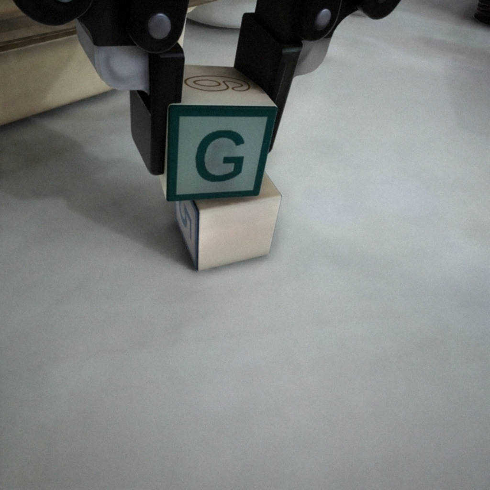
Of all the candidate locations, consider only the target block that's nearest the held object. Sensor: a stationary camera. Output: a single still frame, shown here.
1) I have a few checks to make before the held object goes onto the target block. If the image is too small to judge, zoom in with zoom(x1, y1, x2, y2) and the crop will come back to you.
zoom(100, 60, 360, 320)
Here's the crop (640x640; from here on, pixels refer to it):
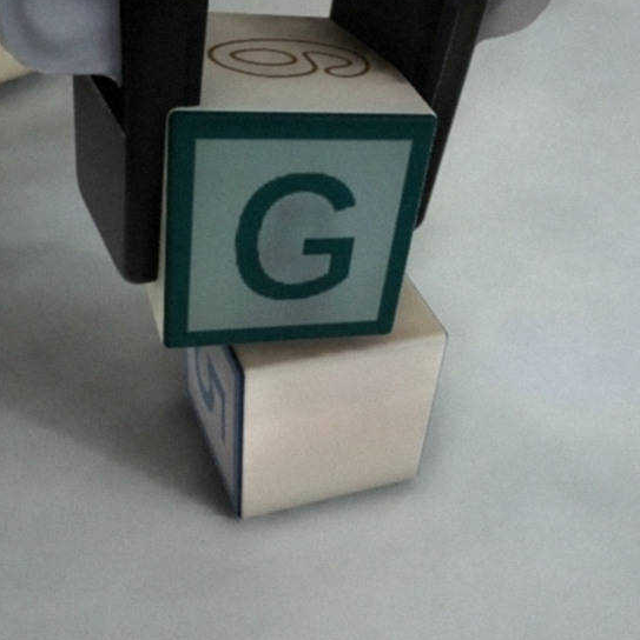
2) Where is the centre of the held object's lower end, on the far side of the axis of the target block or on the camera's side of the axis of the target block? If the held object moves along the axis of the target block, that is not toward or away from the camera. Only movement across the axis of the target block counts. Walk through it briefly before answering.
Bottom at (254,279), target block at (311,285)
Gap along the axis ≈ 3.0 mm
Pushed straight on, it lands at (254,297)
Its miss has a component of 15.5 px towards the camera
Scale that way ≈ 4.38 px/mm
Offset = 15.5 / 4.38 = 3.5 mm
So: Camera's side
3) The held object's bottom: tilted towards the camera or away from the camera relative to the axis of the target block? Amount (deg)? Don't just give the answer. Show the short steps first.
Bottom at (254,279)
20 mm back along its center line: (268,139)
If it were straight, that would be at (259,144)
The difference has a component of 6.5 px away from the camera
At about 4.17 px/mm, that's 6.5 / 4.17 = 1.6 mm
Its top leans asin(1.6 / 20) = 5° that way, so its bottom points towards the camera
So: Towards, 5°
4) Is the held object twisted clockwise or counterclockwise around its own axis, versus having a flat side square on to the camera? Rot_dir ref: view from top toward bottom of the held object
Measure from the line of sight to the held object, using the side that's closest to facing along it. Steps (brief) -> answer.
Across its bottom, its midline runs from (143,284) to (358,274)
Square to the camera, that would run from (142,266) to (363,291)
So it's rolled about 17° counterclockwise
So: Counterclockwise
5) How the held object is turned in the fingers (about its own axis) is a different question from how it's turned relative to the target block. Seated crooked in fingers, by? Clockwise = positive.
+12°
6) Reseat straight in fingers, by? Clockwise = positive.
-12°
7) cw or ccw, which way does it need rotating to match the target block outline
ccw
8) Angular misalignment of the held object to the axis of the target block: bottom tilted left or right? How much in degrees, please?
Left, 3°
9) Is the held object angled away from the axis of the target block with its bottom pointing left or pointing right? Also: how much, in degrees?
Left, 3°
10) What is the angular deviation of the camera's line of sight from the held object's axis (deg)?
58°
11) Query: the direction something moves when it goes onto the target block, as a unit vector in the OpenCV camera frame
[-0.10, 0.68, 0.72]
